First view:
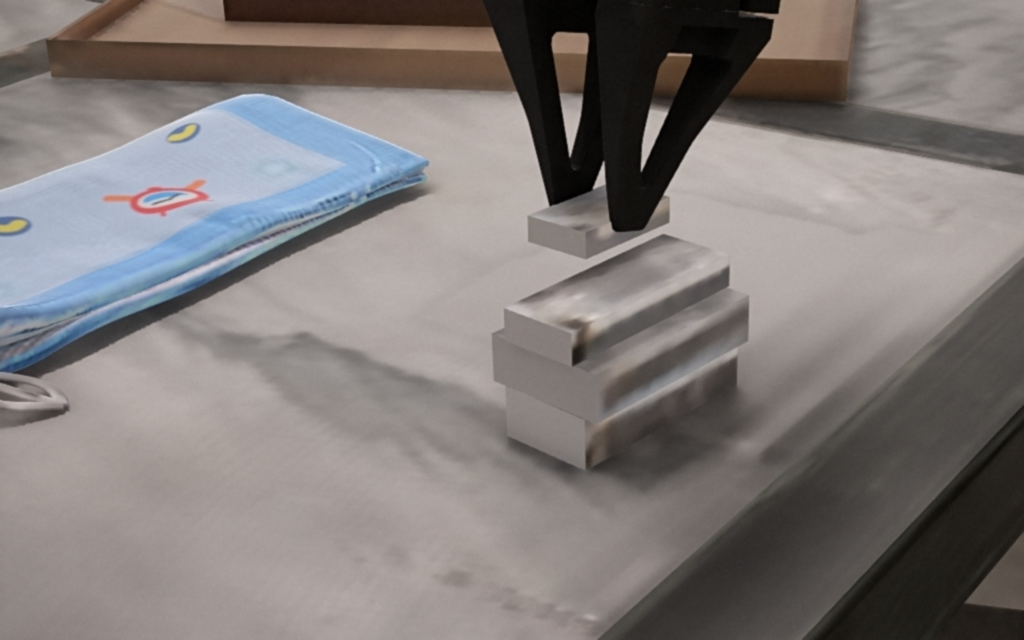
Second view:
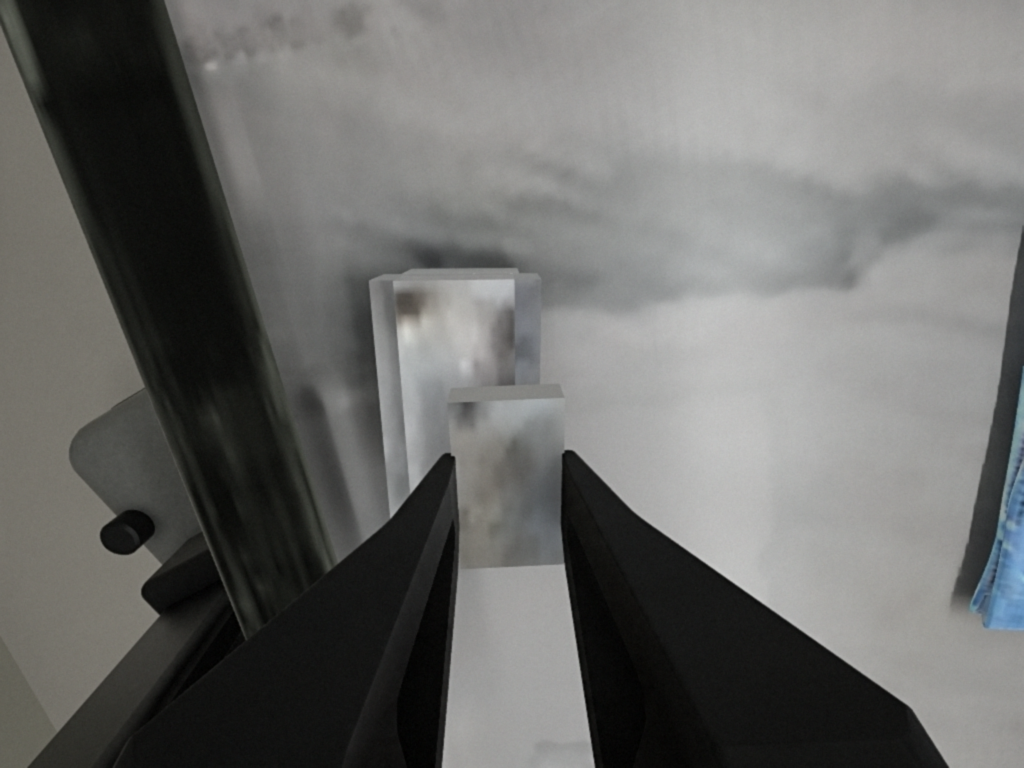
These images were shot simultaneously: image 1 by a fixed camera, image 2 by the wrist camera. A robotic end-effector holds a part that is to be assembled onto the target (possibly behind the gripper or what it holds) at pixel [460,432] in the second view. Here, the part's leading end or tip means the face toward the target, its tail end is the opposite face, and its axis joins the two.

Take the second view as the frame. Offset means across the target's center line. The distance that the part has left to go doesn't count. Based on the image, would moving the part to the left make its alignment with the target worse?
No

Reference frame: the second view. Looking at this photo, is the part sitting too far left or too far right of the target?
It's sitting too far right.

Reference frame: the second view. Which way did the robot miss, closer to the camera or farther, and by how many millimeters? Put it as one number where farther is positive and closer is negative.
+3 mm

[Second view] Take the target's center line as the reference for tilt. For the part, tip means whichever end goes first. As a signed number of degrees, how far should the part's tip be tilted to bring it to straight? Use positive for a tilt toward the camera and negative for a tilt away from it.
-2°

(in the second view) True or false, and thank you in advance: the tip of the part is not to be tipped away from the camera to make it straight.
False

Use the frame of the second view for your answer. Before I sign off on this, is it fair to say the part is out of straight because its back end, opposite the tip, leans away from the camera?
Yes
